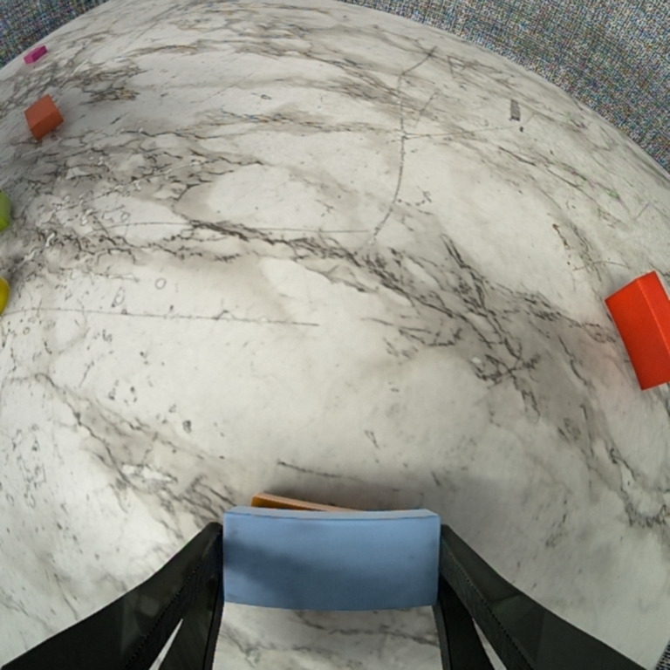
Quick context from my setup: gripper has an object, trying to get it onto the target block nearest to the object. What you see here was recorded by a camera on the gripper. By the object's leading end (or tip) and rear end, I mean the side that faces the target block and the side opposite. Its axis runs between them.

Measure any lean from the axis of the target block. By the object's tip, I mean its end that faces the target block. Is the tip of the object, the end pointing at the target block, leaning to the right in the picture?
Yes
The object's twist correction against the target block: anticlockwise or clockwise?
The twist correction is clockwise.
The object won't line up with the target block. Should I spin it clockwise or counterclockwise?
Spin it 9.0° clockwise.
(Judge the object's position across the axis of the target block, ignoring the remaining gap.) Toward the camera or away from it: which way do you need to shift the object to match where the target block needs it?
Away
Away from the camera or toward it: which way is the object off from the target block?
toward
